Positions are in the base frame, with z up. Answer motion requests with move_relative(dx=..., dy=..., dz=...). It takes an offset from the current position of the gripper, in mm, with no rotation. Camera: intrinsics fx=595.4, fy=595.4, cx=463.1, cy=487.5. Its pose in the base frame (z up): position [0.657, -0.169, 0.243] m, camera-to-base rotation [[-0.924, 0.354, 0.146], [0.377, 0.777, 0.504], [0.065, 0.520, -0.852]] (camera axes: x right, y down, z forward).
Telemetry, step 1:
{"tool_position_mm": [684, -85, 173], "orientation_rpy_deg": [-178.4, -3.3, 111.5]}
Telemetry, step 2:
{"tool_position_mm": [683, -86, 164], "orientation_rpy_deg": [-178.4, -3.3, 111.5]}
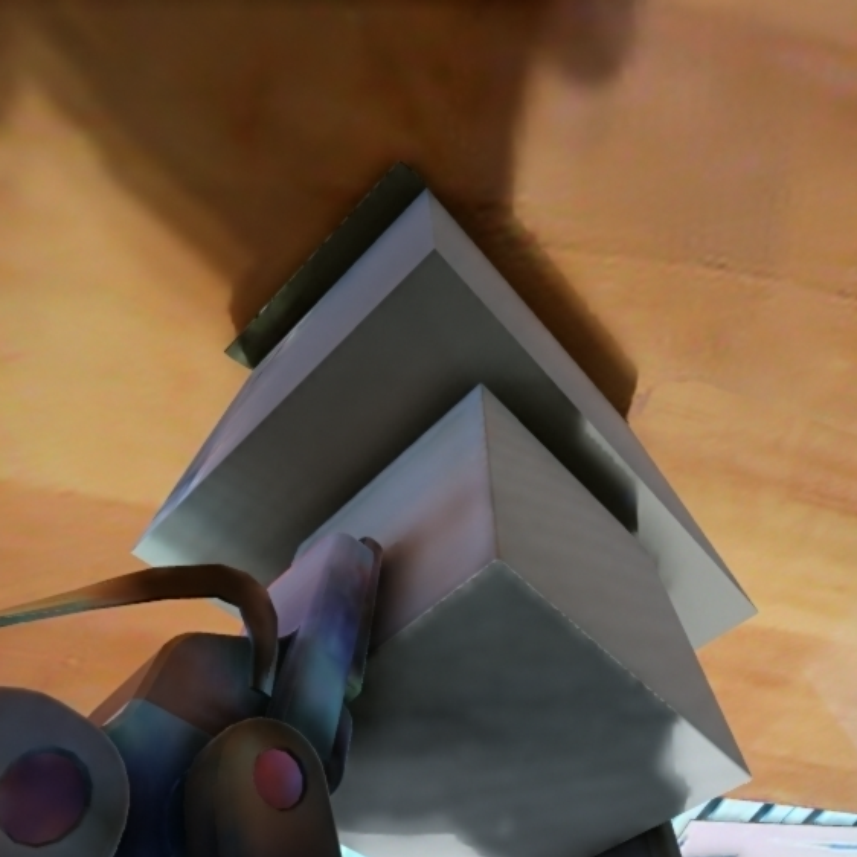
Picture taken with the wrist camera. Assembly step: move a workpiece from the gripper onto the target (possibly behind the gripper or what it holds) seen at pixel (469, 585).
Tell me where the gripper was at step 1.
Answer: [684, -85, 173]

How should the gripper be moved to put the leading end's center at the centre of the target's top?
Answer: move_relative(dx=7, dy=14, dz=-5)

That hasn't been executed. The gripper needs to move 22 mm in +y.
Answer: move_relative(dx=0, dy=22, dz=0)
